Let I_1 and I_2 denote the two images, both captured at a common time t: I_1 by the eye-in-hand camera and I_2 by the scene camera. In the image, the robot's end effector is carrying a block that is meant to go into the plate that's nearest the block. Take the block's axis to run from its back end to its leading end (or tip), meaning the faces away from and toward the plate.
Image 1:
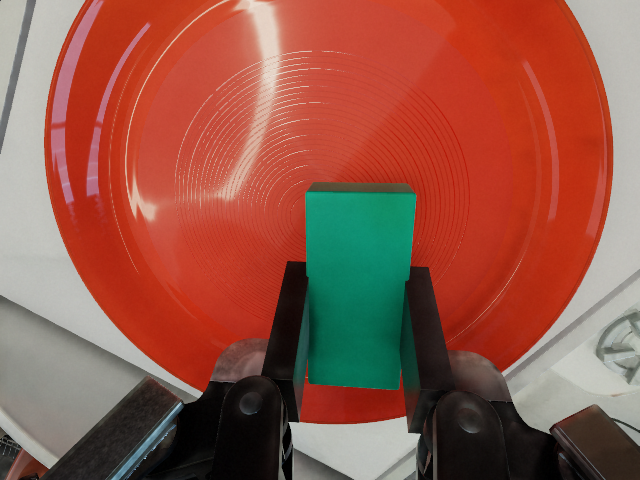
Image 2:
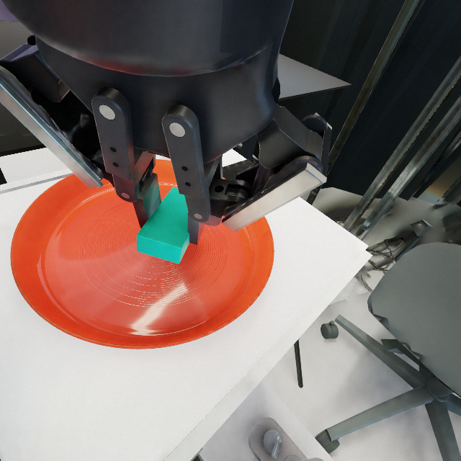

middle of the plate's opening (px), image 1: (310, 235)
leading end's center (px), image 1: (356, 277)
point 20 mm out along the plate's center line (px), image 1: (302, 262)
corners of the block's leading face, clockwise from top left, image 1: (311, 181), (409, 182), (394, 360), (313, 355)
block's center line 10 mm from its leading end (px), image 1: (356, 292)
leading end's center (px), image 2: (174, 229)
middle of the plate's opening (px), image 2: (157, 227)
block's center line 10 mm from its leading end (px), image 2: (176, 218)
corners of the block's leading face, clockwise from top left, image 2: (171, 201), (205, 211), (179, 264), (136, 251)
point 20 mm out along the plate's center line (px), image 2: (158, 207)
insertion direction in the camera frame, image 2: [-0.21, 0.69, 0.69]
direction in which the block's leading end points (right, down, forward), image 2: [-0.21, 0.75, 0.63]
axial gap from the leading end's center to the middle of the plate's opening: 12.7 mm
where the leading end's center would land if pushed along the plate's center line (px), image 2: (173, 241)
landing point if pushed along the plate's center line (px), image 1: (356, 259)

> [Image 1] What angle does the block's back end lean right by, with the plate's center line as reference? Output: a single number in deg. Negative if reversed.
-1

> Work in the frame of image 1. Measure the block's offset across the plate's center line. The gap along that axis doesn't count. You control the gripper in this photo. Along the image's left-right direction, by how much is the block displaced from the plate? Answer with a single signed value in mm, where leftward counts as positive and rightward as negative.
-16.6 mm

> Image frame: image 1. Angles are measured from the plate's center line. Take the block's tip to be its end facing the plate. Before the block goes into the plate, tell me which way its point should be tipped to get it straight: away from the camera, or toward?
Toward

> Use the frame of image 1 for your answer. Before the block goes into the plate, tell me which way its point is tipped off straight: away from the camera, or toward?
Away

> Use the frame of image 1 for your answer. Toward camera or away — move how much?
7.1 mm toward the camera.
